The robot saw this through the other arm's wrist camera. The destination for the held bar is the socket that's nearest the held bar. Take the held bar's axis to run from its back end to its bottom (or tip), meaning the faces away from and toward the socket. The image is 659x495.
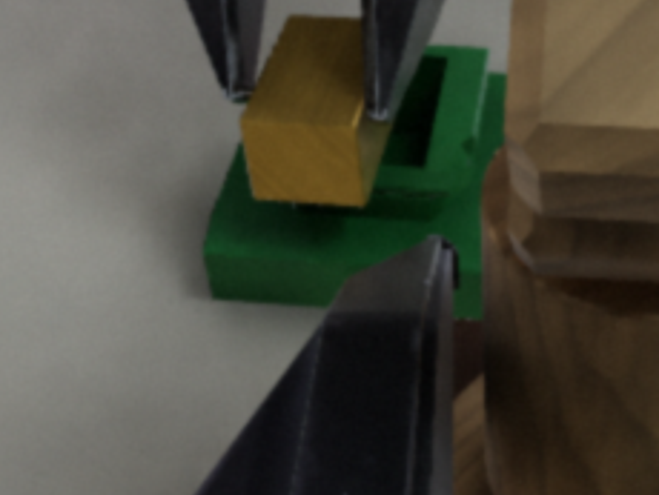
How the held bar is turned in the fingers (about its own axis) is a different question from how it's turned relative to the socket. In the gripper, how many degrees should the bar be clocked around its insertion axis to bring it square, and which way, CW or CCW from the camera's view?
2.6° CCW
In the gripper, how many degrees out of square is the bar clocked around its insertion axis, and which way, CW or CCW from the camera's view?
2.6° CW
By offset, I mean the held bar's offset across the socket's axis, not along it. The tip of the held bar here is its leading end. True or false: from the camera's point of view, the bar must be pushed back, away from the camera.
True
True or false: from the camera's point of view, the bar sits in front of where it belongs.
True
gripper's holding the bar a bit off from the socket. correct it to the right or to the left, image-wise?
to the right
